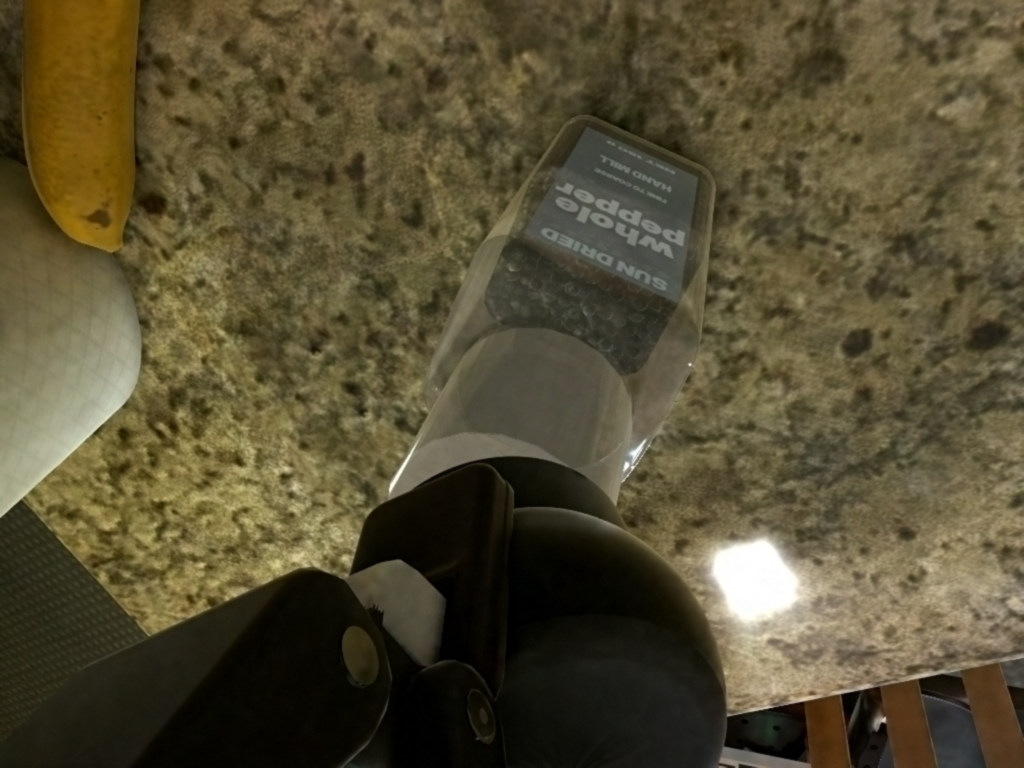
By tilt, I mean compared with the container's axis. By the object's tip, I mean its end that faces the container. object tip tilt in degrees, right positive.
-22
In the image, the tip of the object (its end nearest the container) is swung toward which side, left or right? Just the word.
left
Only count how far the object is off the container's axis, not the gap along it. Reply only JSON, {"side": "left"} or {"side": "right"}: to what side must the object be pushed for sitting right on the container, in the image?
{"side": "left"}
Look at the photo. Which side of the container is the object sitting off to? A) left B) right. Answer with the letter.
B
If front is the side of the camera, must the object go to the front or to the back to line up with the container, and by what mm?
To the back, 1.8 mm.
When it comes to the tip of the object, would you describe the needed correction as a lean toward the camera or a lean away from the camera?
Toward
